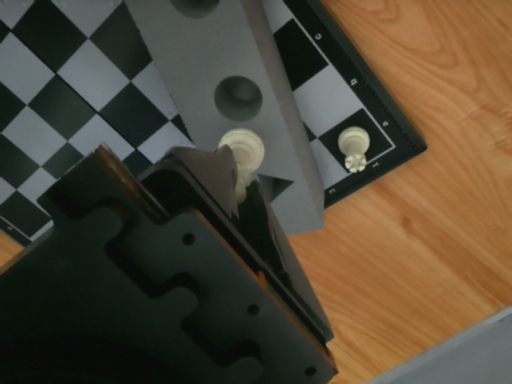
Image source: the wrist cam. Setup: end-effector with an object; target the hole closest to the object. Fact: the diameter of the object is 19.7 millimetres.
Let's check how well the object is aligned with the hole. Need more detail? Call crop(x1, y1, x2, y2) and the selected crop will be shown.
crop(190, 10, 350, 170)
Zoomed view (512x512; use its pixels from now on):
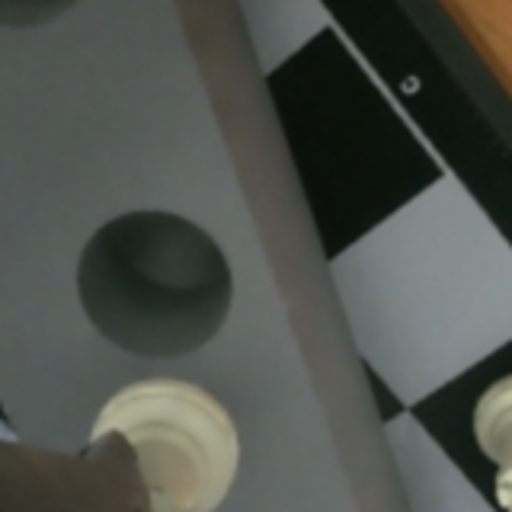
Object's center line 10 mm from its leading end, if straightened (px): x=154, y=482
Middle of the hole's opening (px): x=154, y=286
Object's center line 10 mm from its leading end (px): x=156, y=477
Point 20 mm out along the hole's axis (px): x=131, y=344
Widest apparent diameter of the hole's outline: 158 px
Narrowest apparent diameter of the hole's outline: 143 px
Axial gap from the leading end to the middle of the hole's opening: 30.4 mm

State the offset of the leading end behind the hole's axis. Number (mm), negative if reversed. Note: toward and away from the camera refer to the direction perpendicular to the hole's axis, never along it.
7.2
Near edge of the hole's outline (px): x=178, y=215

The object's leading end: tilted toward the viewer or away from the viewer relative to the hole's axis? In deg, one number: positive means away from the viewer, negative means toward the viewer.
5

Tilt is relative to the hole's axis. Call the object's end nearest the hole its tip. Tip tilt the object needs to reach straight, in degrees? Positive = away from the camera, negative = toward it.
-5°
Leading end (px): x=166, y=445
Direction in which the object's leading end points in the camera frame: [0.10, -0.50, 0.86]
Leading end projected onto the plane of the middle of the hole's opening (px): x=196, y=347
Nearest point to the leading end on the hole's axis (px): x=118, y=378
